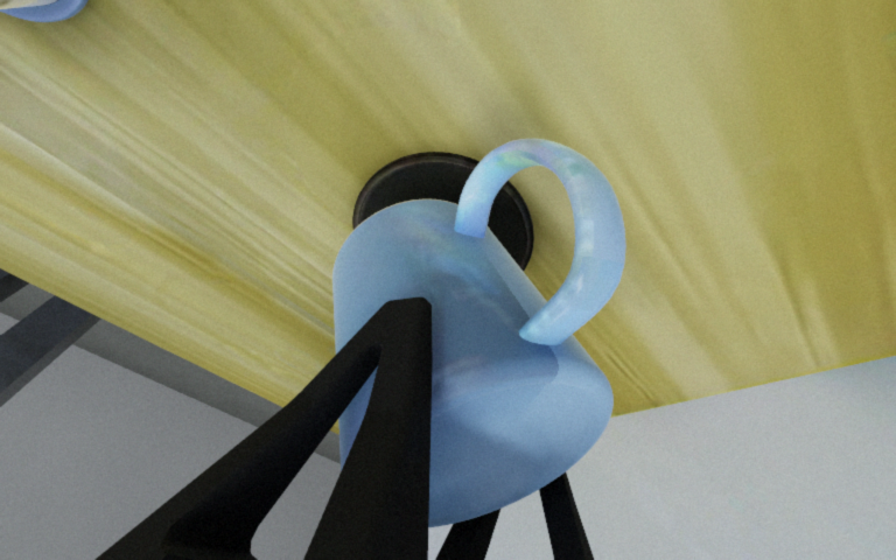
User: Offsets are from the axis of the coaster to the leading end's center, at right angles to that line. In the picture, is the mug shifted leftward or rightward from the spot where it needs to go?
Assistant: It's shifted leftward.

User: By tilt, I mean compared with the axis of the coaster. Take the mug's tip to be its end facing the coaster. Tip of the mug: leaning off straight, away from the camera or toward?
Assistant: Away

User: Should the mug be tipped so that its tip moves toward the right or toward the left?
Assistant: Its tip should move toward the right.

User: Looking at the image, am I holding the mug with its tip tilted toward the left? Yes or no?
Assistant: Yes

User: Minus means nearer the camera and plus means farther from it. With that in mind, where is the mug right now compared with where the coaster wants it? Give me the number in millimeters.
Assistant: -13 mm

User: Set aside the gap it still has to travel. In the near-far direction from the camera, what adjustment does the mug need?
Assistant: Move it farther from the camera.

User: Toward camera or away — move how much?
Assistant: 13 mm away from the camera.
